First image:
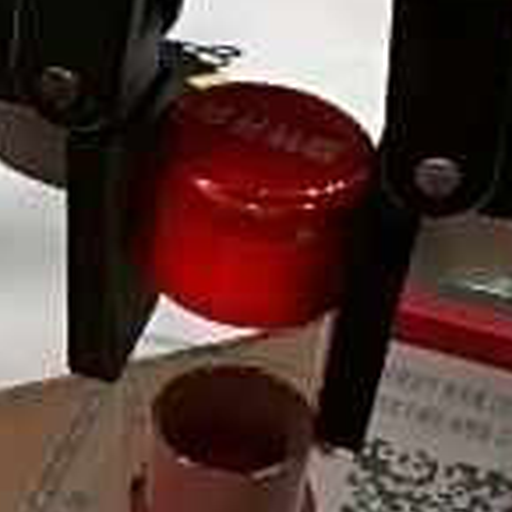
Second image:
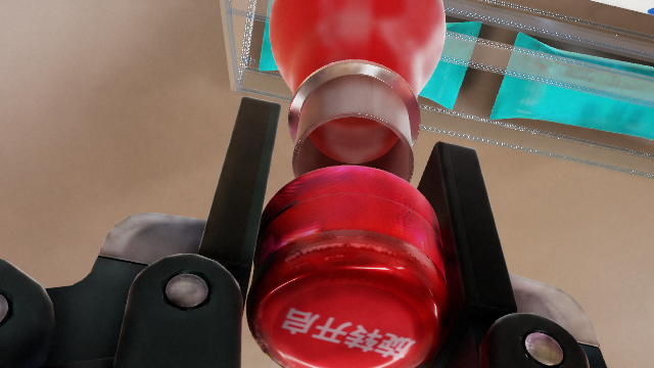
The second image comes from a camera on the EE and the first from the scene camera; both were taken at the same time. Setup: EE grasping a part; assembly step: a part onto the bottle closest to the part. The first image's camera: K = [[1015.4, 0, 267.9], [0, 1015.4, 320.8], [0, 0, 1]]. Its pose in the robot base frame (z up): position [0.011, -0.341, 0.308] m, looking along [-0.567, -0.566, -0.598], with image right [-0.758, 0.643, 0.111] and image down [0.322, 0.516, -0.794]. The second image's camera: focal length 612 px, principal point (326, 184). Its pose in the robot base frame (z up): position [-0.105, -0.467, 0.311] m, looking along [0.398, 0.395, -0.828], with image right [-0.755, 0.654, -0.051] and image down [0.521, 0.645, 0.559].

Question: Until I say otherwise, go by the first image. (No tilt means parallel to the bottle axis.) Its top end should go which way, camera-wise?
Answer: Away from the camera.
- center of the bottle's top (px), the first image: (233, 415)
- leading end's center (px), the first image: (249, 258)
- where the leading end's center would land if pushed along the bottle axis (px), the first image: (232, 400)
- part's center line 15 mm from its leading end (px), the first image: (264, 161)

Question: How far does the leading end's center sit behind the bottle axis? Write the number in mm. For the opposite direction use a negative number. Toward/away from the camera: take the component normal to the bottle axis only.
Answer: 3.1

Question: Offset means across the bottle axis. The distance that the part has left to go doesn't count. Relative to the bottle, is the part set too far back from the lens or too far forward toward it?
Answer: Too far back from the lens, 3.1 mm.

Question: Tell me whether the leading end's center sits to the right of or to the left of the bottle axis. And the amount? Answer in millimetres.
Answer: left, 0.5 mm
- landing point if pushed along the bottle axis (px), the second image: (351, 153)
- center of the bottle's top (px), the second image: (352, 166)
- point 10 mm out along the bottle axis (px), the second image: (351, 196)
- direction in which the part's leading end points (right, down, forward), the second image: [0.03, -0.63, 0.78]
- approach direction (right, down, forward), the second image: [0.05, -0.56, 0.83]
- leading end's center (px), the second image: (348, 234)
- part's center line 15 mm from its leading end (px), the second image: (348, 309)

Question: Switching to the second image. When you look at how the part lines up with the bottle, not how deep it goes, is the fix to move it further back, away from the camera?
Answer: Yes

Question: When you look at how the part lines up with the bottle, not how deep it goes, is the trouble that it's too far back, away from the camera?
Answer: No
